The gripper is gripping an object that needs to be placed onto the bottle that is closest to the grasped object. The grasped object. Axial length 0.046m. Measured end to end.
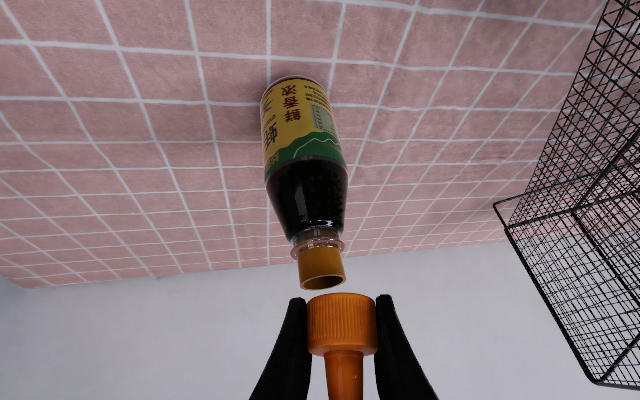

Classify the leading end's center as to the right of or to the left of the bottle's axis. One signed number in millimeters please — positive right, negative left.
6.7
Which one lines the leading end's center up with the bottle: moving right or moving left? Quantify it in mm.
left, 6.7 mm
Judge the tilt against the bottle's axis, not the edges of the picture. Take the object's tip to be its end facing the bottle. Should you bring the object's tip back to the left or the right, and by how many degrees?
The left, 8.4°
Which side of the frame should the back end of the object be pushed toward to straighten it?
Right
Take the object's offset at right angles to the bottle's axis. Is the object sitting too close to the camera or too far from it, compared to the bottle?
Too close
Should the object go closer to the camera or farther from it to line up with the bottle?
Farther
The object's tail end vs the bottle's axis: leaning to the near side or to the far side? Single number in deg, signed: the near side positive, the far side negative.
5.3
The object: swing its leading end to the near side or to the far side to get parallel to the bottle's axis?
near side
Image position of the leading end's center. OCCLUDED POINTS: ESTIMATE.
(340, 304)
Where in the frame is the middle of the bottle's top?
(323, 282)
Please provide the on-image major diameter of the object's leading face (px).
68 px
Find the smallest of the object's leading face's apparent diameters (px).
22 px
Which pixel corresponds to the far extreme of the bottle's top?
(324, 289)
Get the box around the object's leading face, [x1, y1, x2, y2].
[306, 291, 375, 314]
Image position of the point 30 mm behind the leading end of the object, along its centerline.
(344, 381)
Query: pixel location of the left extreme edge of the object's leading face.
(306, 305)
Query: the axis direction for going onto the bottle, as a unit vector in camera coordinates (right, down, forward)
[-0.15, -0.83, 0.54]
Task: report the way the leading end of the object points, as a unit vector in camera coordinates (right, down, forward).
[0.00, -0.79, 0.61]
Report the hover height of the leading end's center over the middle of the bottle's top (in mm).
16.1 mm
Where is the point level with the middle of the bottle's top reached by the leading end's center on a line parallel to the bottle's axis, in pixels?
(334, 270)
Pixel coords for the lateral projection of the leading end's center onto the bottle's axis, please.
(328, 314)
